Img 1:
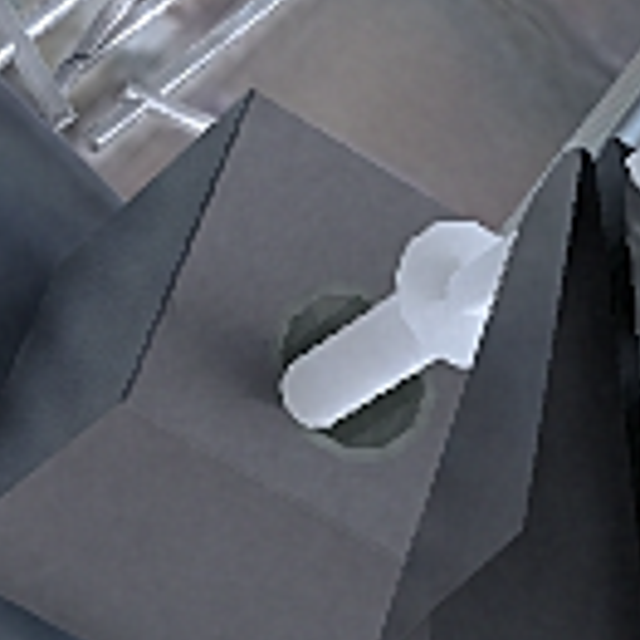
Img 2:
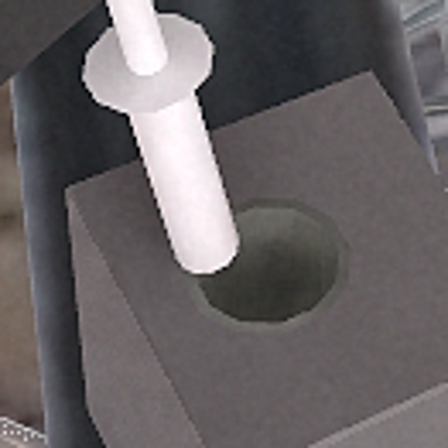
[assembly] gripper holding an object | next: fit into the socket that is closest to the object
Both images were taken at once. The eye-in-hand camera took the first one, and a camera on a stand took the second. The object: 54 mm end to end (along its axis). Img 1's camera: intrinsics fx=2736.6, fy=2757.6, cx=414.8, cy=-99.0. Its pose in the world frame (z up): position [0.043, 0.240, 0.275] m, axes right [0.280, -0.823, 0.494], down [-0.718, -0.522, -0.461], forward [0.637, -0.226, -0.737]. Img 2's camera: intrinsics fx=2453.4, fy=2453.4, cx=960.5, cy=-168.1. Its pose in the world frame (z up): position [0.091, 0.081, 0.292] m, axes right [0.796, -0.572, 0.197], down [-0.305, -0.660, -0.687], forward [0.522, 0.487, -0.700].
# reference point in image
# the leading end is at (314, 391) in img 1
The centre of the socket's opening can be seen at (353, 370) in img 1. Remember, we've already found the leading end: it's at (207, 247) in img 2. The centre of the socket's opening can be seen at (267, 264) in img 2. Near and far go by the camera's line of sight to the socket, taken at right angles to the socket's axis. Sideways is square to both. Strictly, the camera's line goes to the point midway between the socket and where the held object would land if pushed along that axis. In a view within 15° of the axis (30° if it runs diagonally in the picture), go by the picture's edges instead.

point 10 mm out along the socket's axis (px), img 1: (425, 319)
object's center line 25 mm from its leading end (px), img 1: (471, 288)
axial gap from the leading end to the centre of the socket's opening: 1.6 mm
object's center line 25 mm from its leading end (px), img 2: (146, 54)
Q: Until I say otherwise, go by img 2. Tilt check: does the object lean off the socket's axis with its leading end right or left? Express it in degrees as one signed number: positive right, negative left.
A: 9
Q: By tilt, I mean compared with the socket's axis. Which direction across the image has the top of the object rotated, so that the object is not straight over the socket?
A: Left
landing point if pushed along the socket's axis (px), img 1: (303, 398)
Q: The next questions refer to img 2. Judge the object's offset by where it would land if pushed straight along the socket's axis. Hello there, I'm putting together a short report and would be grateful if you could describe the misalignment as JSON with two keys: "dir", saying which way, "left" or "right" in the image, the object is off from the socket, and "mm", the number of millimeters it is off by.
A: {"dir": "left", "mm": 4.6}
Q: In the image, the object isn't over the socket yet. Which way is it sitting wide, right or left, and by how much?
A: Left, 4.6 mm
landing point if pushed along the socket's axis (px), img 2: (207, 258)
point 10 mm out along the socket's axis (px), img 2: (267, 190)
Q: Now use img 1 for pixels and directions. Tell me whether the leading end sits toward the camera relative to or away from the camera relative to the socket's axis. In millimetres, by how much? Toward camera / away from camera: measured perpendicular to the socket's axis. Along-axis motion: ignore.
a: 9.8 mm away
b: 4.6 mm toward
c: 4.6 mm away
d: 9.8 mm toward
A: b
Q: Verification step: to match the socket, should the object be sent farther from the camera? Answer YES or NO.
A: YES
